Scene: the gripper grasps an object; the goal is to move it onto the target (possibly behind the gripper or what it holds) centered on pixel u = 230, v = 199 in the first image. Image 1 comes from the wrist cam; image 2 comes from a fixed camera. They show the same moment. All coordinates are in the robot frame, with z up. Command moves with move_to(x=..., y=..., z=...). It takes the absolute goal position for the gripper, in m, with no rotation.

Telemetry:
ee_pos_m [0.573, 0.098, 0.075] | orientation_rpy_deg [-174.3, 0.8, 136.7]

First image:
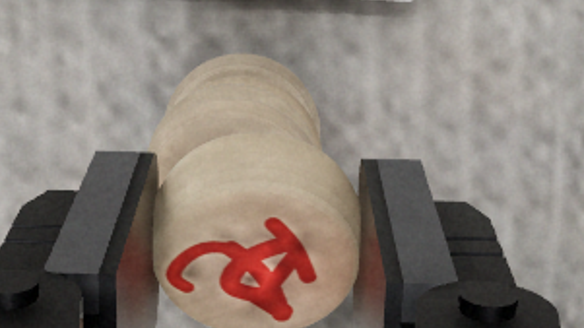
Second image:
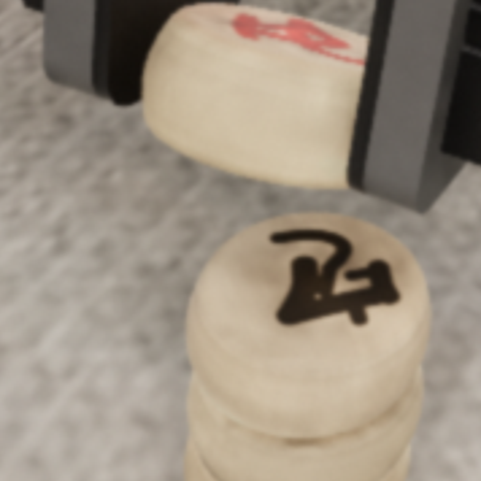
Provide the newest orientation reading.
[-174.3, 0.8, 136.7]
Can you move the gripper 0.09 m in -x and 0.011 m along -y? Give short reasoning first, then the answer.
Now at [0.573, 0.098, 0.075]
Move by [-0.090, -0.011, 0.000]
x: 0.573 - 0.090 = 0.483
y: 0.098 - 0.011 = 0.087
z: 0.075 + 0.000 = 0.075
Final answer: move_to(x=0.483, y=0.087, z=0.075)
